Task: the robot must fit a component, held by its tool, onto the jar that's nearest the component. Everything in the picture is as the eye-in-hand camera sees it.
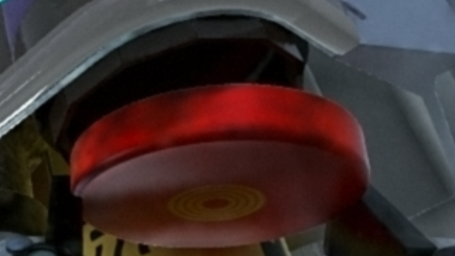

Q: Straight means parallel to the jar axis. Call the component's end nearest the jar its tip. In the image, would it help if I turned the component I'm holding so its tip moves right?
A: No
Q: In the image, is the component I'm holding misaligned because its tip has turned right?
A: Yes
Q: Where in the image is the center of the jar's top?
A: (181, 122)
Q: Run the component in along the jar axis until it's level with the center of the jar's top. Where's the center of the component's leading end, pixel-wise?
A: (201, 130)
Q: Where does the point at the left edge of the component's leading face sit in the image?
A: (76, 176)
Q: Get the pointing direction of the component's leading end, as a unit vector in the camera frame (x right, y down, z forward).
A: [0.01, -0.88, 0.47]
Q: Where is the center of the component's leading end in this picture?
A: (211, 158)
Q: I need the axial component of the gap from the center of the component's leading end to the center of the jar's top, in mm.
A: 7.6 mm
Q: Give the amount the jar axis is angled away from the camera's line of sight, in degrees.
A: 61°
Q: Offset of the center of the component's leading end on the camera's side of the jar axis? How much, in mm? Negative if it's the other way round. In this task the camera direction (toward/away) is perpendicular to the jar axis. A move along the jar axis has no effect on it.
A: -6.9
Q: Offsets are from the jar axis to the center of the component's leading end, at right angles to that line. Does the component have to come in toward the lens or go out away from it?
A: in
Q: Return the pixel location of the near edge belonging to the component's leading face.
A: (188, 86)
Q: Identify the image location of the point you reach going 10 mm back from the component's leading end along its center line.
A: (215, 199)
